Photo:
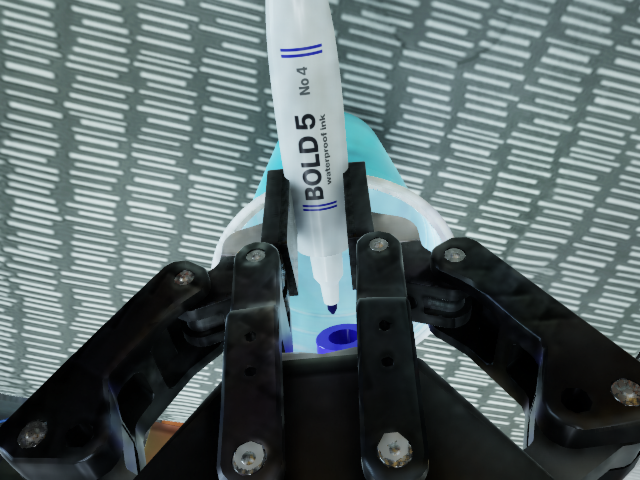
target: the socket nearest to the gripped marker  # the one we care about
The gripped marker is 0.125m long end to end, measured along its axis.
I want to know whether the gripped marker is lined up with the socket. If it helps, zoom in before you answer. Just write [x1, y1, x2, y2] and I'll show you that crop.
[290, 240, 410, 360]
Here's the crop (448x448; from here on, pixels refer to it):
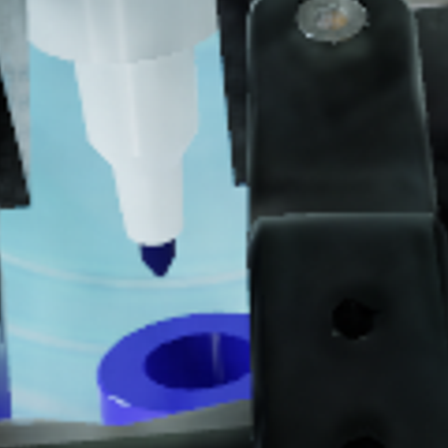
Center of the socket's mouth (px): (200, 362)
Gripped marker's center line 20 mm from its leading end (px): (144, 146)
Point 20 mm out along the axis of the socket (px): (186, 213)
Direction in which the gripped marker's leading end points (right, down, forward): [0.10, 0.74, 0.66]
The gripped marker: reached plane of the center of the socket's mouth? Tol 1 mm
No
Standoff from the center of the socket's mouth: 8 mm
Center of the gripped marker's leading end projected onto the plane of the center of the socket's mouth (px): (166, 336)
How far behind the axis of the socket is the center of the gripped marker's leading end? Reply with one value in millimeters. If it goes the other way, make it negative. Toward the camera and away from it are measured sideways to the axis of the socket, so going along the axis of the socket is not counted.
5
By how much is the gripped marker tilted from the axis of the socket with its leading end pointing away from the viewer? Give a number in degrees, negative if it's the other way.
10
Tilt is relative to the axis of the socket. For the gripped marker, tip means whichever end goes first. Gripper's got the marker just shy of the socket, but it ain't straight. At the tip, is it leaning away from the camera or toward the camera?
Away
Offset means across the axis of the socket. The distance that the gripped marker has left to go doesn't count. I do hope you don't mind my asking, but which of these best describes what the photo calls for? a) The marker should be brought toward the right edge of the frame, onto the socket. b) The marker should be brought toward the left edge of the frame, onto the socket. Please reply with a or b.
a
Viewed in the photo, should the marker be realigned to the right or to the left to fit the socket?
Right
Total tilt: 10°
